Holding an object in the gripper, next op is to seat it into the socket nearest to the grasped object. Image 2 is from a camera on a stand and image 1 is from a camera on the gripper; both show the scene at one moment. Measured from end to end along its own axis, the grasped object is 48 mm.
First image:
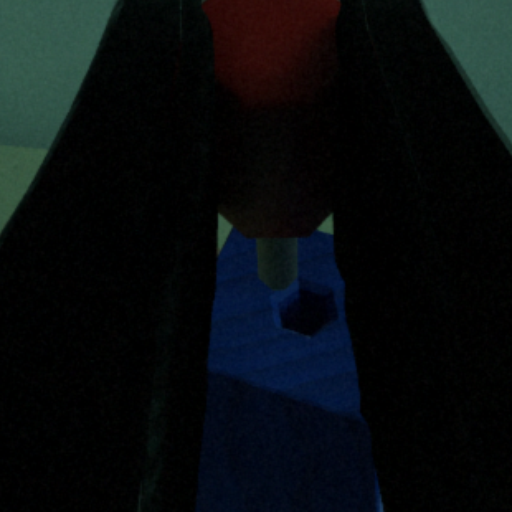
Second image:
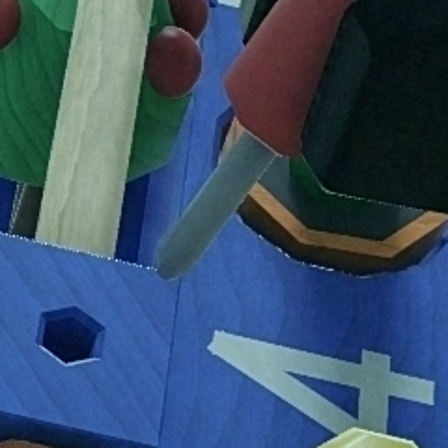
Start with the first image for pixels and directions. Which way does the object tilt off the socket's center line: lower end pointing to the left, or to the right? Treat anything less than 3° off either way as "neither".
neither

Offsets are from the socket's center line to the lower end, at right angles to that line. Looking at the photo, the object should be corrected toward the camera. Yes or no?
No

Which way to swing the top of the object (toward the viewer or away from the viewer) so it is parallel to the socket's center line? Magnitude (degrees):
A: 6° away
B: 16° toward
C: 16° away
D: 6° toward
C

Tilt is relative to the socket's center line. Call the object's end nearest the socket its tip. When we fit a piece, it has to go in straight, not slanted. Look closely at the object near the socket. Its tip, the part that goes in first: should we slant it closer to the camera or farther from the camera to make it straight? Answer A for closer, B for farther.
A
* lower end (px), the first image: (278, 281)
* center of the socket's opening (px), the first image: (304, 307)
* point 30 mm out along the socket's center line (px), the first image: (293, 116)
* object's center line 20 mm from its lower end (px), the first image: (275, 194)
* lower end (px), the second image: (163, 273)
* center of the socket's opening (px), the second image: (70, 335)
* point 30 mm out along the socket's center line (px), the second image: (134, 149)
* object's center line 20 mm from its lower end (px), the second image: (259, 143)
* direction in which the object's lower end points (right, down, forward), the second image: [-0.47, 0.67, 0.58]
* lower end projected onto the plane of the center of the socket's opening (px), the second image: (135, 349)
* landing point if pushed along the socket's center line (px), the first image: (283, 358)

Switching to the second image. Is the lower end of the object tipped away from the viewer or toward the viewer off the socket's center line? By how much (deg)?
9° toward

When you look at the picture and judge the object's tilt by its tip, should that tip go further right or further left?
The tip should go further right.
